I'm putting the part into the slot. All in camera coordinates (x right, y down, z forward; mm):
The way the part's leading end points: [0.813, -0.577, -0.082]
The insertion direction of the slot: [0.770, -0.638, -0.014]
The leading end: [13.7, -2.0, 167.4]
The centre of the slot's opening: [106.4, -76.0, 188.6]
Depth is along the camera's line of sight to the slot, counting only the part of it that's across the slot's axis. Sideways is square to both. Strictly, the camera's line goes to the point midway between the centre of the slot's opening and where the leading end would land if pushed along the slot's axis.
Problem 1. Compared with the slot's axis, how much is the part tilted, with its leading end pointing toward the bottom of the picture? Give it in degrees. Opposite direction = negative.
4
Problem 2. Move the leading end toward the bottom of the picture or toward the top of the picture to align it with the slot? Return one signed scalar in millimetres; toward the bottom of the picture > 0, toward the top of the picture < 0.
1
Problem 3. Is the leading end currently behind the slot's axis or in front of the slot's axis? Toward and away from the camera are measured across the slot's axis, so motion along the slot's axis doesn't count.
In front
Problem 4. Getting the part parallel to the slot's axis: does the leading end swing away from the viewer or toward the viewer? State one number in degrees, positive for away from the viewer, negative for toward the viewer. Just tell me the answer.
4
